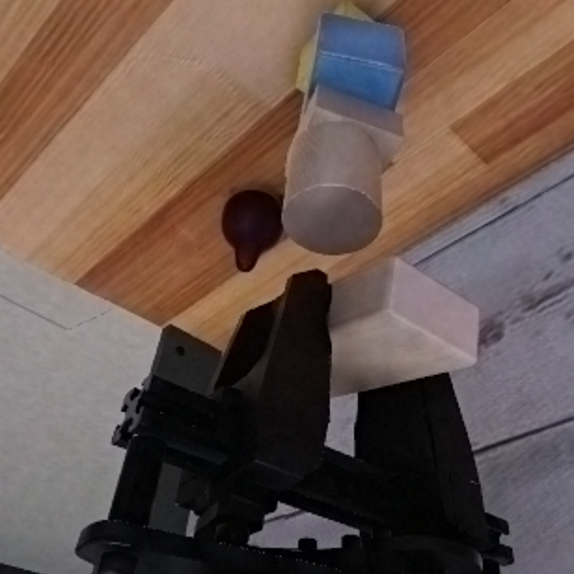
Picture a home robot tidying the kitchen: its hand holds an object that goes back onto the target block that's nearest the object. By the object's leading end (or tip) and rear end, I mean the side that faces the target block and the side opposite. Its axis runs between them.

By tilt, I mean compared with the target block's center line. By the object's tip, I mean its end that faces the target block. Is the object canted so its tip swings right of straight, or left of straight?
Right
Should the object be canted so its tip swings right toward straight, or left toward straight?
Left
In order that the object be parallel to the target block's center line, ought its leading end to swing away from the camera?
Yes
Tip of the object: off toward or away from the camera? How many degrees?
Toward, 10.7°
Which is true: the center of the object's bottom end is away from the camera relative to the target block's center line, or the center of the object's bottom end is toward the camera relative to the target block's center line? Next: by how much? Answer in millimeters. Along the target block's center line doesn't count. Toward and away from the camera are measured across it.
Away, 5.5 mm
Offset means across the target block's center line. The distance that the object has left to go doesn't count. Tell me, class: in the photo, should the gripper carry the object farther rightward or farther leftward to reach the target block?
It should carry it farther leftward.
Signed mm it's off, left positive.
-6.7 mm
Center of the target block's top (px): (332, 222)
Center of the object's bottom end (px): (353, 312)
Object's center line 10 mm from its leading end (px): (347, 347)
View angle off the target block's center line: 44.6°
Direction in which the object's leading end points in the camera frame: [0.18, -0.81, 0.56]
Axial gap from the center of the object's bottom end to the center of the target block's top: 27.5 mm
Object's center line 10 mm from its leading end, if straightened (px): (352, 344)
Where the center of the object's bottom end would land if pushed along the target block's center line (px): (354, 236)
